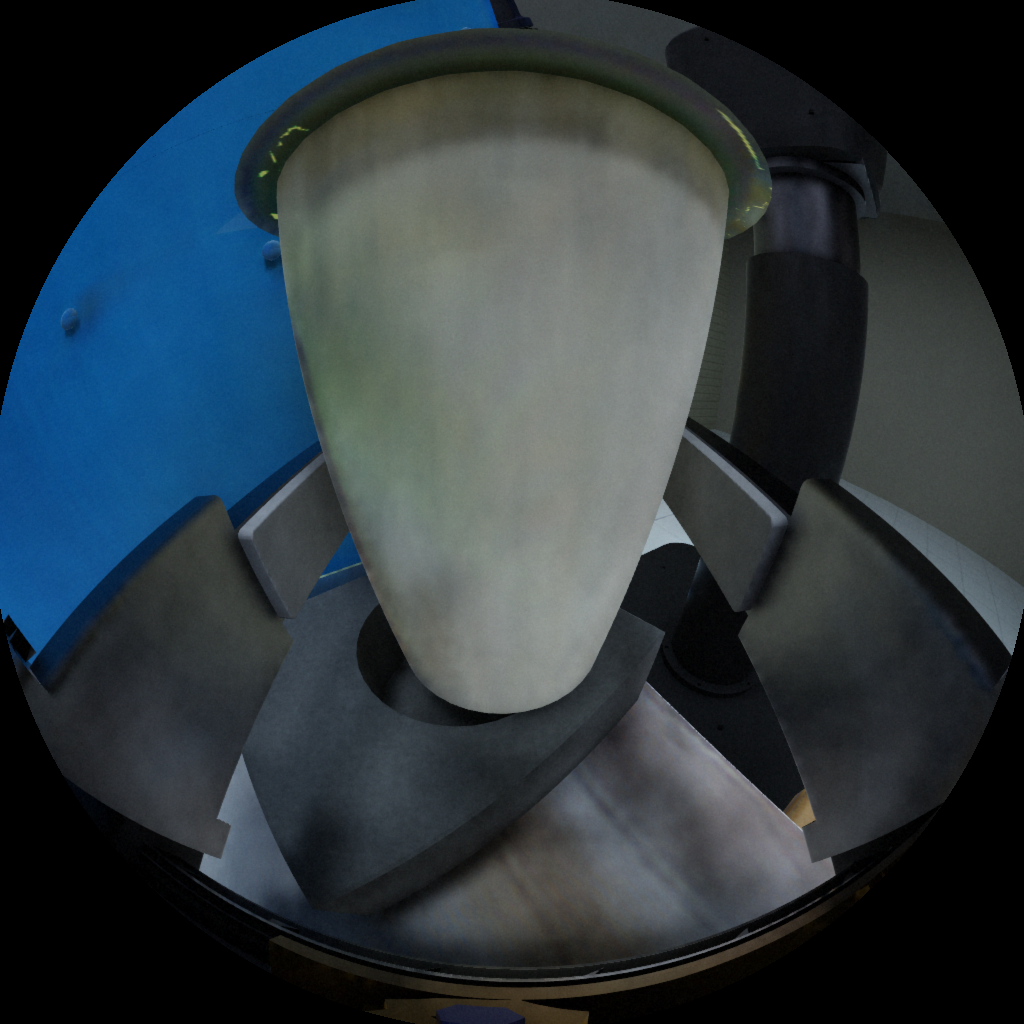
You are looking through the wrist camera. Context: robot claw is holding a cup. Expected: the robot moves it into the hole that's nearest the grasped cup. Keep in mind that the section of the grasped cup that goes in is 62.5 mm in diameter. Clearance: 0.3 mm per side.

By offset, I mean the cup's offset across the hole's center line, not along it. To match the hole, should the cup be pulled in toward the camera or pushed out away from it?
Pushed out
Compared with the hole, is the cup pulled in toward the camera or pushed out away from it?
Pulled in
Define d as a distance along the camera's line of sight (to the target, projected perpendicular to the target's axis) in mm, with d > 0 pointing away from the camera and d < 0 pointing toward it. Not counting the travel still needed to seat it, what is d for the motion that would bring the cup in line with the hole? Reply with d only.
4
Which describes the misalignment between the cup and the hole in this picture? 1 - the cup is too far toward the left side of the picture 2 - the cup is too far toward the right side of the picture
2
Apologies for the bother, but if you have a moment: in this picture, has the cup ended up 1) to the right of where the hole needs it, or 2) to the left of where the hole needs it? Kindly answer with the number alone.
1
